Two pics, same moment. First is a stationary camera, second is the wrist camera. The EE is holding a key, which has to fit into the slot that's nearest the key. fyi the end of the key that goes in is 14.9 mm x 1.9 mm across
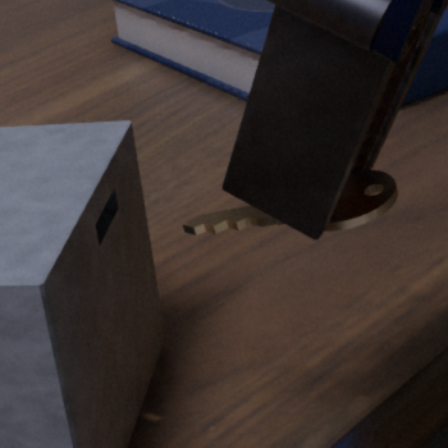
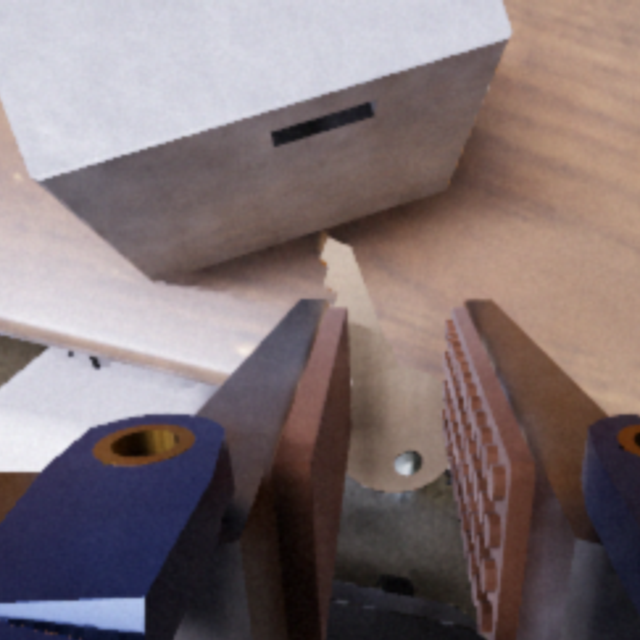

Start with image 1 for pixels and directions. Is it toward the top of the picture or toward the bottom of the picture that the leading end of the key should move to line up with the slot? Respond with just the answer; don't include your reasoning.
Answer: Up
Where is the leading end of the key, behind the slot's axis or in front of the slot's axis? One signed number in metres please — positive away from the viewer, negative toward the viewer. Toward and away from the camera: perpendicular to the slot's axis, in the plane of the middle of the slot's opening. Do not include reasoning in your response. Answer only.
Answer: -0.005
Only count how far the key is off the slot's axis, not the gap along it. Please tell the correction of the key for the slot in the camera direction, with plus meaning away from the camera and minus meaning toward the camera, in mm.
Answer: +5 mm
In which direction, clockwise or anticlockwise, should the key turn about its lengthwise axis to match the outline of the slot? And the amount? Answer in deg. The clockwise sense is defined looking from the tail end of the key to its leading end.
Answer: Clockwise, 1 deg
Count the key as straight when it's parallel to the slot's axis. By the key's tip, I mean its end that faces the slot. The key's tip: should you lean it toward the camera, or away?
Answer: toward
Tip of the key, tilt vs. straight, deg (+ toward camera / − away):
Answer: -5°
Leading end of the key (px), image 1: (183, 227)
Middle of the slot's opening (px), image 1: (107, 216)
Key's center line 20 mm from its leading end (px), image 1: (274, 212)
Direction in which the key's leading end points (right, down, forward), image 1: [-0.93, 0.17, 0.34]
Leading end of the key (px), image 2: (329, 239)
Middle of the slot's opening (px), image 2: (324, 124)
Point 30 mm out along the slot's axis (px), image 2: (383, 294)
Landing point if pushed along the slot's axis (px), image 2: (293, 135)
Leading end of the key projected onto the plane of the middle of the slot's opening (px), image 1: (101, 230)
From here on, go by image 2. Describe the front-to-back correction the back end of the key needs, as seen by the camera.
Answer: Leaning away from the camera
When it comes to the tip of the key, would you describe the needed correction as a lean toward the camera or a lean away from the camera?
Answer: Toward
